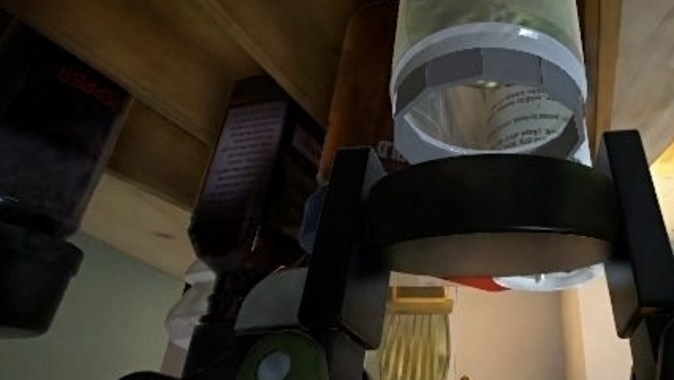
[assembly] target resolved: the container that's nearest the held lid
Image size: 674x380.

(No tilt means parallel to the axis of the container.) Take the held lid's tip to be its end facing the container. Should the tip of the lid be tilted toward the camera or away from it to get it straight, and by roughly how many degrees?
Away from the camera, 8°
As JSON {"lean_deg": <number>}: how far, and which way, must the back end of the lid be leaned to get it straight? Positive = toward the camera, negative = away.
{"lean_deg": 8}
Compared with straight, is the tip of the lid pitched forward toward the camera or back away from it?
The tip is pitched forward toward the camera.
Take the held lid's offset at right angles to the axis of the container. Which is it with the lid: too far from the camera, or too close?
Too close to the camera, 2.2 mm.
